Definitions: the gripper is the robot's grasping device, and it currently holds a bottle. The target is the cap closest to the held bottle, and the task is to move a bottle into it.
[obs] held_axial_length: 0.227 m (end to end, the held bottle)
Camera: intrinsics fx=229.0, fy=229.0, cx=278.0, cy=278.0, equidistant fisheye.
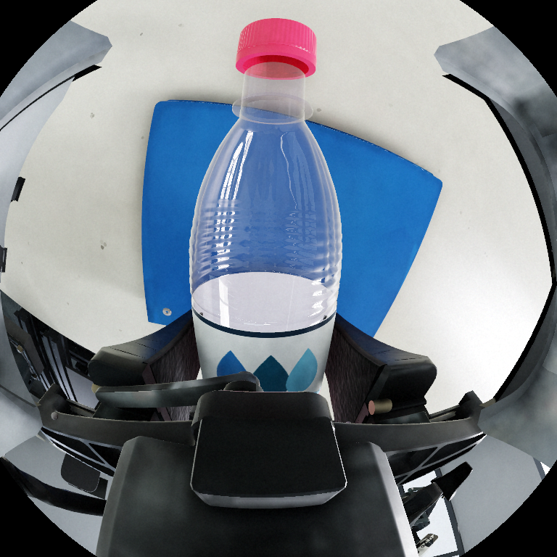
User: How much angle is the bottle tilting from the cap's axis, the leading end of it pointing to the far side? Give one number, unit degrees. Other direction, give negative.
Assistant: +11
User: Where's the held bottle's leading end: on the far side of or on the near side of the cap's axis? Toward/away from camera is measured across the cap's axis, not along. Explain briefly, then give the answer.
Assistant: Leading end at [274, 77], cap at [275, 67]
Gap along the axis ≈ 2.9 mm
Pushed straight in, it lands at [275, 71]
Its miss has a component of 4.0 px to the far side
Scale that way ≈ 0.83 px/mm
Offset = 4.0 / 0.83 = 4.8 mm
So: far side
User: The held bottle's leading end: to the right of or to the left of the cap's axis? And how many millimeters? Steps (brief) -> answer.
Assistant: Leading end at [274, 77], cap at [275, 67]
Gap along the axis ≈ 2.9 mm
Pushed straight in, it lands at [275, 71]
Its miss has a component of 0.1 px left
Scale that way ≈ 2.48 px/mm
Offset = 0.1 / 2.48 = 0.0 mm
So: 0.0 mm
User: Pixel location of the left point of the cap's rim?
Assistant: [242, 67]
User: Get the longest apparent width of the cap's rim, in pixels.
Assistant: 66 px
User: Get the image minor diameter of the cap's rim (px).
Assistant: 23 px
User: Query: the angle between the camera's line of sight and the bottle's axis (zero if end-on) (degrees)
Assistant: 59 deg
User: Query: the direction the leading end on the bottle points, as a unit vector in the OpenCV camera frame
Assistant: [0.05, -0.95, -0.32]
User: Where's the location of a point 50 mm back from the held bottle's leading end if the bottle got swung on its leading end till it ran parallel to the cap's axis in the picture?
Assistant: [267, 187]
